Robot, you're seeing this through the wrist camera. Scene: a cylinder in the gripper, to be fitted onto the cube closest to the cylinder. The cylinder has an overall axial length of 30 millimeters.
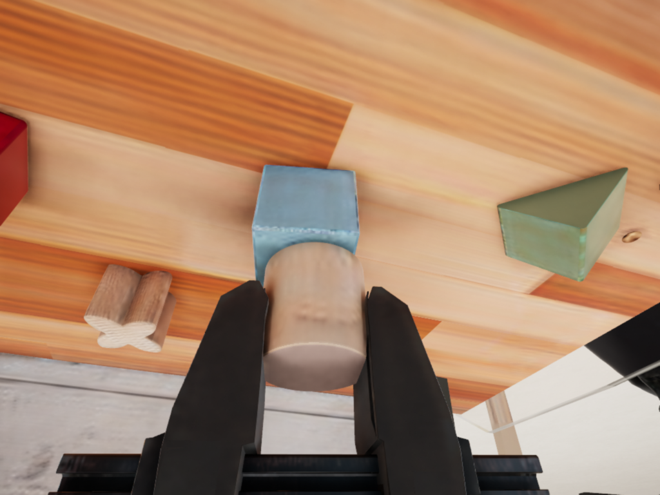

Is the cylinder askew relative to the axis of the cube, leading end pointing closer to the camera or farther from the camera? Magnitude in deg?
closer, 1°
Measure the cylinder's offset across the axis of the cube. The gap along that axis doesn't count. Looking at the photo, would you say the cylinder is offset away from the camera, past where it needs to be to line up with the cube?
Yes
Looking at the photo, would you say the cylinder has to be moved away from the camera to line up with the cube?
No
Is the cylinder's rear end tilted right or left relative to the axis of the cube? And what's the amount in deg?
right, 1°
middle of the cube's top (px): x=303, y=266
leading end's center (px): x=314, y=272
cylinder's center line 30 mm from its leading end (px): x=313, y=369
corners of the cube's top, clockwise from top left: x=250, y=226, x=360, y=233, x=346, y=297, x=255, y=293
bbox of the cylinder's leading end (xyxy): [265, 240, 363, 299]
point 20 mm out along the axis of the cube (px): x=300, y=325
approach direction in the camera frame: [-0.01, -0.75, 0.66]
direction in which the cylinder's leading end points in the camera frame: [-0.02, -0.76, 0.65]
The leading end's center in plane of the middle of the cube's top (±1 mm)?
yes
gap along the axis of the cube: 0.5 mm
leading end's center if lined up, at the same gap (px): x=303, y=267
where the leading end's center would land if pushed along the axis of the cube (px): x=314, y=271
